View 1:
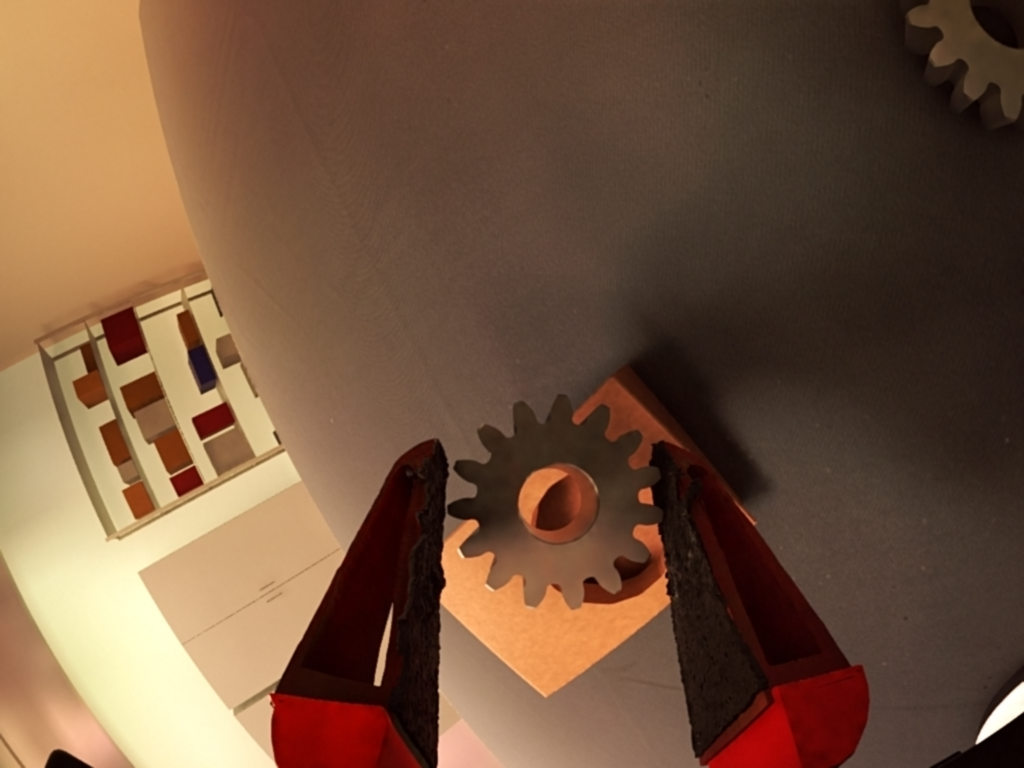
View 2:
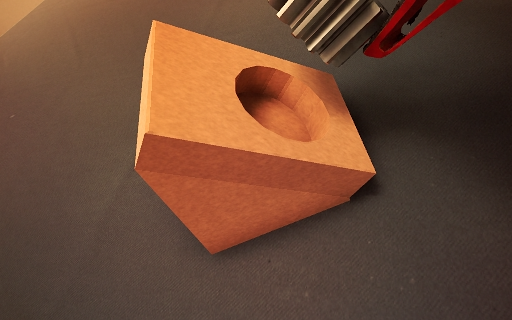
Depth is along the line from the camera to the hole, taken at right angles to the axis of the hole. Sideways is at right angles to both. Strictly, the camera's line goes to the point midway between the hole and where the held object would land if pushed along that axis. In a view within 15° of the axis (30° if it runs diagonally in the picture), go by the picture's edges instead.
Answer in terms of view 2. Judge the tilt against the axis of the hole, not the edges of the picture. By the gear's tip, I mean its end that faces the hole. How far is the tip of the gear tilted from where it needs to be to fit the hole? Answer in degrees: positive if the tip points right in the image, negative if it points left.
-13°
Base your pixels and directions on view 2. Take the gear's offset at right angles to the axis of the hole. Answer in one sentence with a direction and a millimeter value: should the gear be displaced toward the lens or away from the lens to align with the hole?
It should be displaced 19.6 mm toward the lens.
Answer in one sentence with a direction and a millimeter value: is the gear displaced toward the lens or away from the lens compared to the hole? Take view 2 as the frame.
It is displaced 19.6 mm away from the lens.
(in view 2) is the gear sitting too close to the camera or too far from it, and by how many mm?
too far from the camera, 19.6 mm
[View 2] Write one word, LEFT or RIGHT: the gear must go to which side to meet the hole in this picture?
RIGHT
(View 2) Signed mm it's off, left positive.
8.1 mm
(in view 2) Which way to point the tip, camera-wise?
Away from the camera.
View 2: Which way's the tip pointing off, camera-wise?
Toward the camera.
